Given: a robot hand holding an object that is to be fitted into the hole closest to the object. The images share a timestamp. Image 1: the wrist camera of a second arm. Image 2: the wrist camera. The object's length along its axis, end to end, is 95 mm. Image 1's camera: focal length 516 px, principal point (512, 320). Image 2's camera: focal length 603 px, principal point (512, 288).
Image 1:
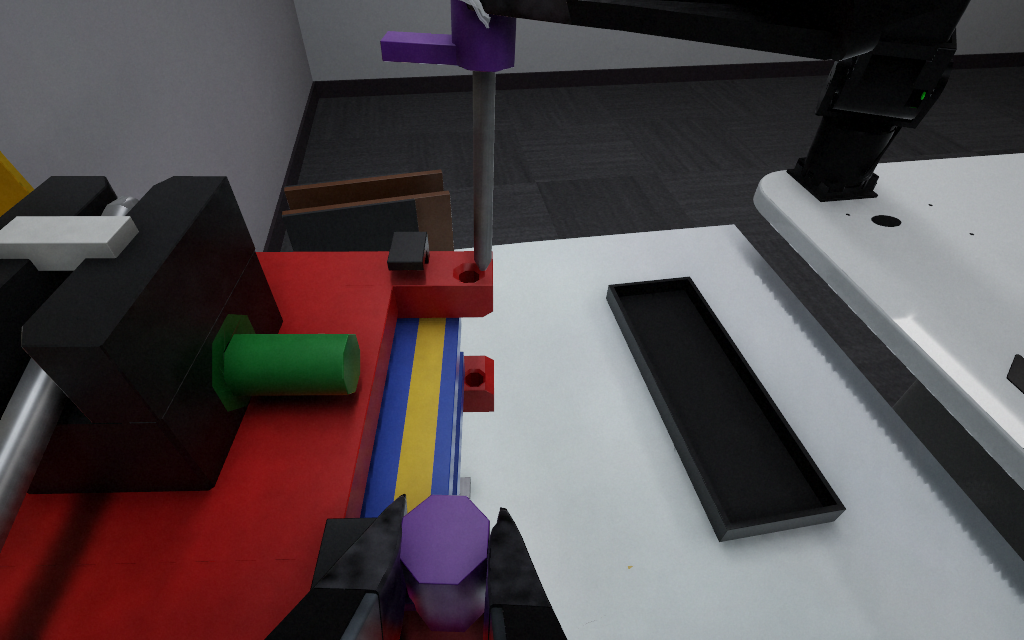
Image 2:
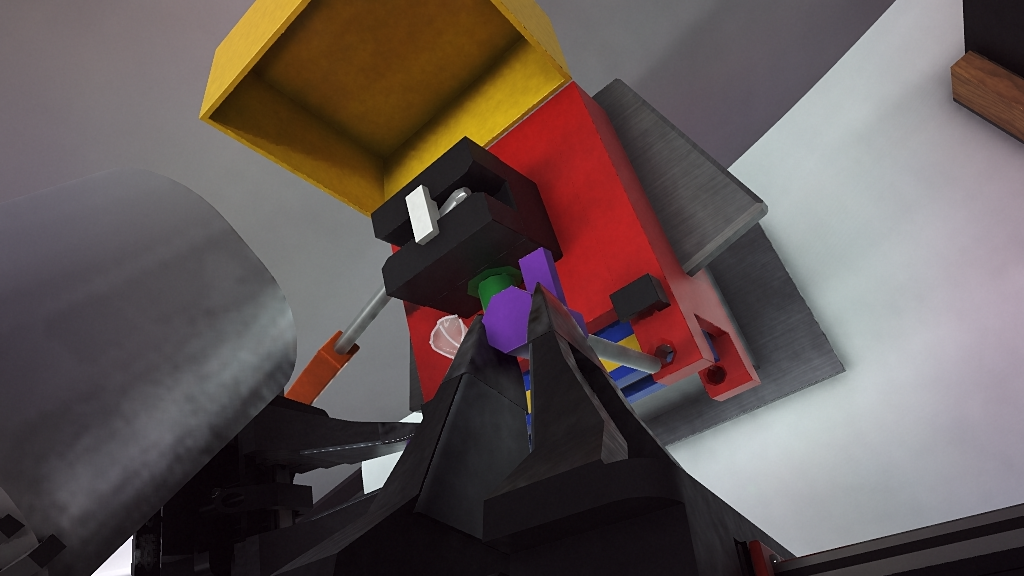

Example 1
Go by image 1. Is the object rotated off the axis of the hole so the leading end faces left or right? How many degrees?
left, 2 degrees
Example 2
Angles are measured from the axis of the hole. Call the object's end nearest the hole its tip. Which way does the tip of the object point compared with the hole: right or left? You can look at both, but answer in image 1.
Left
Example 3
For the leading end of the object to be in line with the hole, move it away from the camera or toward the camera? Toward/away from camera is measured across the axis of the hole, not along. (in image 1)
away
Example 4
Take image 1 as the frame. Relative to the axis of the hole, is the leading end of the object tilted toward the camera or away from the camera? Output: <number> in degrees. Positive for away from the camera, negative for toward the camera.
-1
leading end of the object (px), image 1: (482, 269)
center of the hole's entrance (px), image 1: (468, 272)
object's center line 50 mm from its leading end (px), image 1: (483, 132)
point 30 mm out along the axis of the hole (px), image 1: (465, 199)
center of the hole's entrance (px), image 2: (661, 353)
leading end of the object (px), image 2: (658, 366)
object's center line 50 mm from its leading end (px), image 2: (594, 346)
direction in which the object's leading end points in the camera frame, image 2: [0.58, 0.23, 0.78]
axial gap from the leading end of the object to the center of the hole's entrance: 3.0 mm
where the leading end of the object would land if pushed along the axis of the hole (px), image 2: (661, 367)
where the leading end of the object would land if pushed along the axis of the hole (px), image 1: (483, 276)
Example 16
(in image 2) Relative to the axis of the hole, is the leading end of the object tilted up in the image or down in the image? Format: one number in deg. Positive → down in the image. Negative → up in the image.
-1
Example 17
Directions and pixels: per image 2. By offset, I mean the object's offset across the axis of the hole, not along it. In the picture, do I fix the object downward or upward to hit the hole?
Fix it upward in the picture.
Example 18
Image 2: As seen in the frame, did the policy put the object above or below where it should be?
Below
